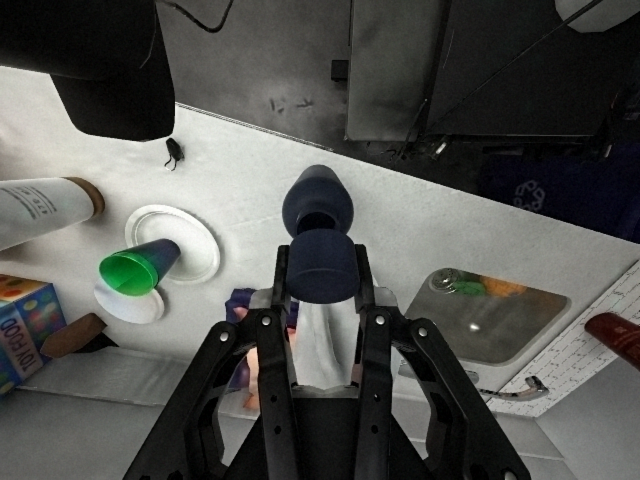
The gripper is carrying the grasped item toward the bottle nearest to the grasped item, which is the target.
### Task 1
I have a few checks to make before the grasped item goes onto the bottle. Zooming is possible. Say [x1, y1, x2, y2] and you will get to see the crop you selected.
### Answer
[240, 160, 380, 300]
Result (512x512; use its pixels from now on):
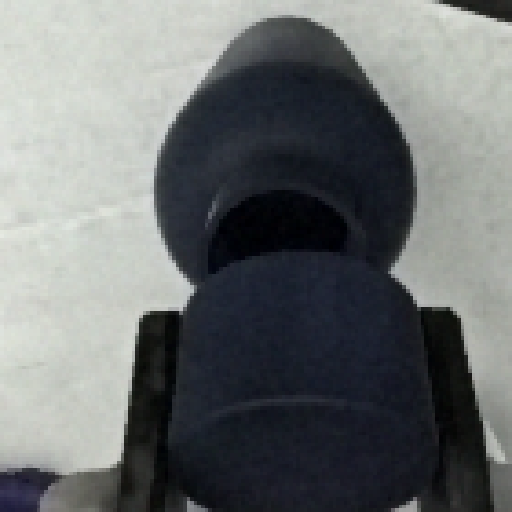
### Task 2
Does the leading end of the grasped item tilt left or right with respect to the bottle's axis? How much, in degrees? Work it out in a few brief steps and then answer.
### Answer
Leading end at (300, 328)
20 mm back along its center line: (301, 428)
If it were straight, that would be at (302, 389)
The difference has a component of 0.3 px left
At about 6.38 px/mm, that's 0.3 / 6.38 = 0.0 mm
Its back end leans asin(0.0 / 20) = 0° that way
=> 0°
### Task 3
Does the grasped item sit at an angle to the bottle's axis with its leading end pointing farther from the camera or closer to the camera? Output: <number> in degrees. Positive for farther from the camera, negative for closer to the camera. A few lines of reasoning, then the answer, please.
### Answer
If it were straight, the grasped item would be seen about 28° from end-on
It's seen about 53° from end-on
Its back end leans 53 - 28 = 25° farther from the camera, so its leading end points closer to the camera
=> -25
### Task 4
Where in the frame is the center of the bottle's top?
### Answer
(283, 262)
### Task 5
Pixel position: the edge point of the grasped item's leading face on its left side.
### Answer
(182, 328)
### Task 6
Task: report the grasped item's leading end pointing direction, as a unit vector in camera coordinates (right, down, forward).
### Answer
[0.00, -0.76, 0.65]
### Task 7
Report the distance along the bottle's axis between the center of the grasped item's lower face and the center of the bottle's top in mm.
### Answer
29.5 mm
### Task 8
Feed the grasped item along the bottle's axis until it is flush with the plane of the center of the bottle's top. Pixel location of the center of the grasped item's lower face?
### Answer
(299, 265)
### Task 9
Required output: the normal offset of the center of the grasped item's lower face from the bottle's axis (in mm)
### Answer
3.5 mm
